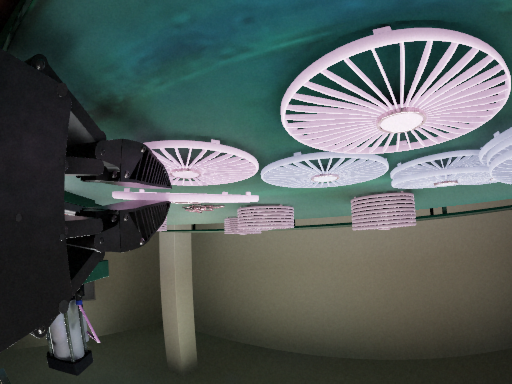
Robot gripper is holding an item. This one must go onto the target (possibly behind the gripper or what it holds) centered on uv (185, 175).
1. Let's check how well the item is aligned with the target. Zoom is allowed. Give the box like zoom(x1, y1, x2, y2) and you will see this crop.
zoom(80, 100, 270, 290)
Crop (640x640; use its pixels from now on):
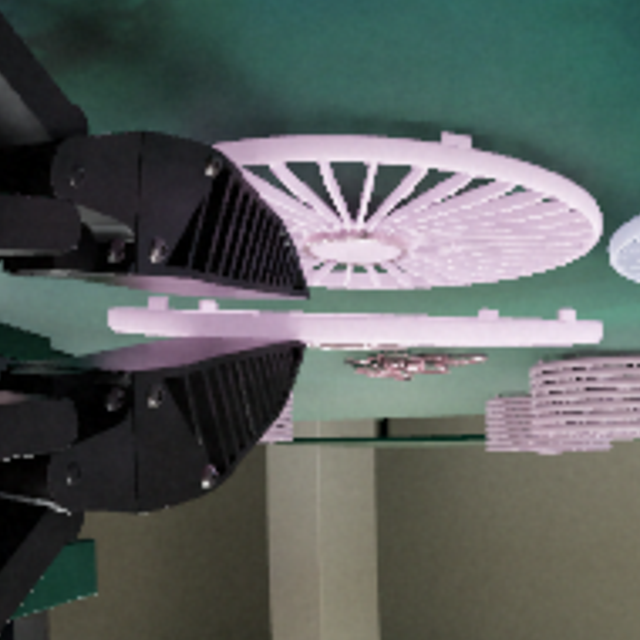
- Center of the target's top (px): [354, 254]
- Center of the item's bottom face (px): [355, 304]
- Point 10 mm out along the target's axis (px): [353, 288]
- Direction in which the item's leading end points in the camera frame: [0.03, -1.00, 0.01]
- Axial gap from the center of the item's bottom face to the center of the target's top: 14.3 mm
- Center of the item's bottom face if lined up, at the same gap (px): [353, 303]
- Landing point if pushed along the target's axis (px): [357, 256]

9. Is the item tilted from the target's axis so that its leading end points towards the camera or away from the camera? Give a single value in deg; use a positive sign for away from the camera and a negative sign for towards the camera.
-10

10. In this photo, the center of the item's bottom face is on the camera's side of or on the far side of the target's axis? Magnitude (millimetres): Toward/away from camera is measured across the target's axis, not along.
Hard to tell from this view: probably between 6.0 mm to the camera's side and 12.0 mm to the far side. A closer look or another angle would help.

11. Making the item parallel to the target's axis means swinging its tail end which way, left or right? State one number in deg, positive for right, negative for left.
0

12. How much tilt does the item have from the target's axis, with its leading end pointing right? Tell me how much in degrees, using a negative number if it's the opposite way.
0

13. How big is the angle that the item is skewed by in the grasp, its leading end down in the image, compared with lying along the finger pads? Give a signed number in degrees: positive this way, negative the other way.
-89
